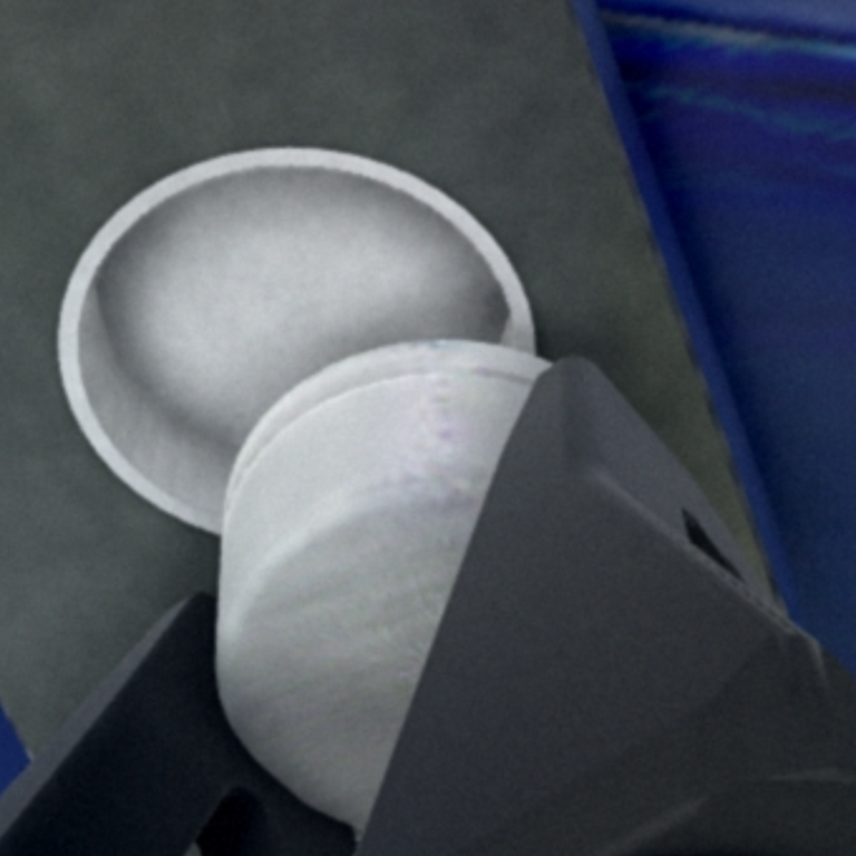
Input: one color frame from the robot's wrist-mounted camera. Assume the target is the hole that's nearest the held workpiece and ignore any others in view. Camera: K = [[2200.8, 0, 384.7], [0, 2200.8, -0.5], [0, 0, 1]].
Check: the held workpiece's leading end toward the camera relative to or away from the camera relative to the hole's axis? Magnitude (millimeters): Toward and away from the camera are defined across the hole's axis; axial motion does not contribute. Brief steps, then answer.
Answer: Leading end at [439, 520], hole at [296, 356]
Gap along the axis ≈ 4.9 mm
Pushed straight in, it lands at [439, 477]
Its miss has a component of 114.9 px away from the camera
Scale that way ≈ 11.31 px/mm
Offset = 114.9 / 11.31 = 10.2 mm
Answer: away, 10.2 mm
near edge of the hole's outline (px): [300, 165]
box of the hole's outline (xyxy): [77, 166, 515, 531]
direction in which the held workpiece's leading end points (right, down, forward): [-0.01, -0.43, 0.90]
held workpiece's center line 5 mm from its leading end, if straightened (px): [440, 565]
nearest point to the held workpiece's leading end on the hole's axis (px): [293, 397]
